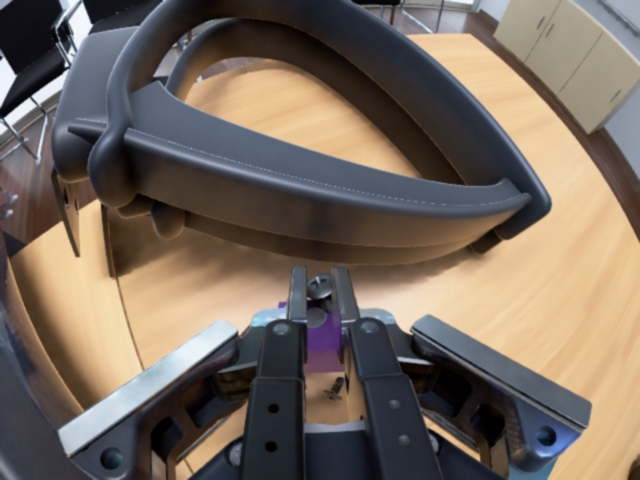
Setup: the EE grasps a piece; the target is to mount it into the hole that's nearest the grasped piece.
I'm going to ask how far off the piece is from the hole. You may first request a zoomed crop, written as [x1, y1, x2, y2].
[280, 250, 380, 350]
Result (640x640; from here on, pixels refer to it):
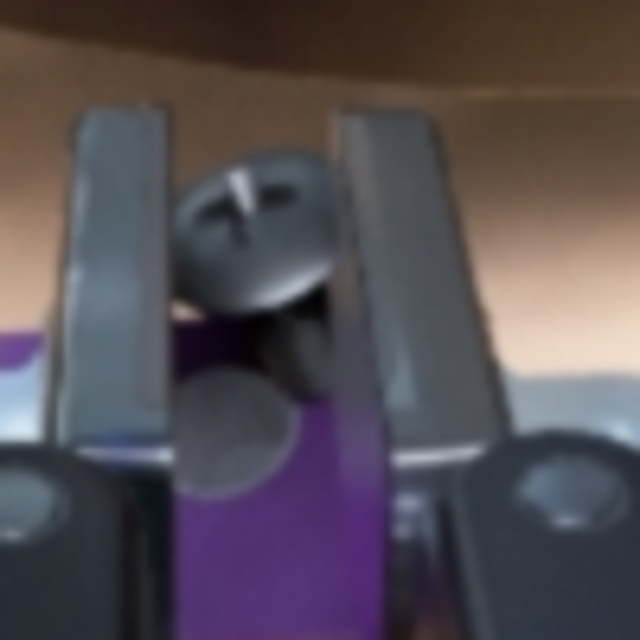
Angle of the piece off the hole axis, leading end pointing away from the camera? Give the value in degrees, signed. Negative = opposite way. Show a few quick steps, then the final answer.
If it were straight, the piece would be seen about 36° from end-on
It's seen about 42° from end-on
Its back end leans 42 - 36 = 6° further from the camera, so its leading end points nearer to the camera
Final answer: -6
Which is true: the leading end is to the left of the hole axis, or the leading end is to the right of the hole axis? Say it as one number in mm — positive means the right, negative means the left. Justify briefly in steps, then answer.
Leading end at (316, 376), hole at (221, 429)
Gap along the axis ≈ 2.1 mm
Pushed straight in, it lands at (321, 391)
Its miss has a component of 107.5 px to the right
Scale that way ≈ 13.55 px/mm
Offset = 107.5 / 13.55 = 7.9 mm
Final answer: 7.9
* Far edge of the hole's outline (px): (199, 375)
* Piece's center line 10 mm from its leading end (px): (279, 287)
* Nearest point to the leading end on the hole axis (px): (213, 414)
